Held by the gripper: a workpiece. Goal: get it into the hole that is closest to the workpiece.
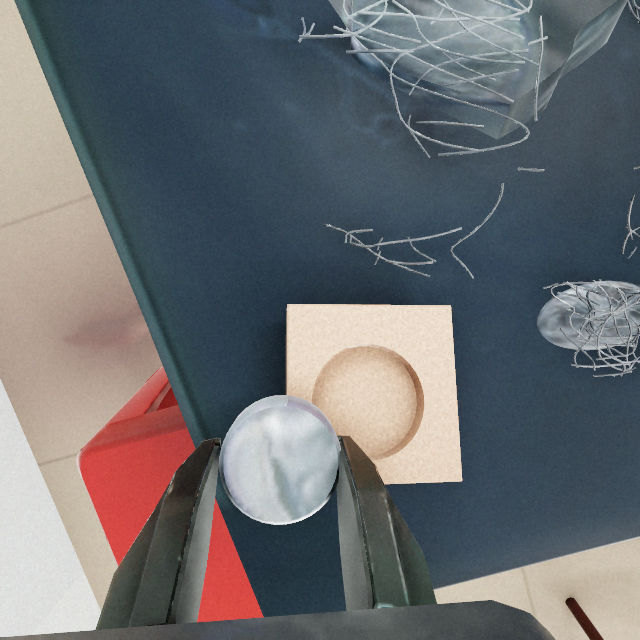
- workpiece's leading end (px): (281, 450)
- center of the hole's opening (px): (368, 401)
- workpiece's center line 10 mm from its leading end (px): (281, 460)
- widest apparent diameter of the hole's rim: 117 px
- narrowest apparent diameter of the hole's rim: 112 px
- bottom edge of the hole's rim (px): (370, 460)
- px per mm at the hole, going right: 2.8
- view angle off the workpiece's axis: 16°
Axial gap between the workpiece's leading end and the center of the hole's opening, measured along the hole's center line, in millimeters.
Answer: Unclear when looking along the axis: probably 0 to 7 mm. A side view would settle it.
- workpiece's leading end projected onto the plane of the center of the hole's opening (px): (281, 448)
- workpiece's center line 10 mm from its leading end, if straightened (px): (281, 456)
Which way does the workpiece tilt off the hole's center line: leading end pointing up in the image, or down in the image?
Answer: up
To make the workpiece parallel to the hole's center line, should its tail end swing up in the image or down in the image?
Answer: up
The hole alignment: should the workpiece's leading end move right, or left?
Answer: right
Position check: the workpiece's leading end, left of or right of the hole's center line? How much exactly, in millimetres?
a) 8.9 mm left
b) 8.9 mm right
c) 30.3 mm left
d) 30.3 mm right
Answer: c
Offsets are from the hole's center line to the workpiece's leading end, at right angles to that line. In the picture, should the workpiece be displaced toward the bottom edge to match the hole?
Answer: No
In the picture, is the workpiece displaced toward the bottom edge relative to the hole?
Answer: Yes
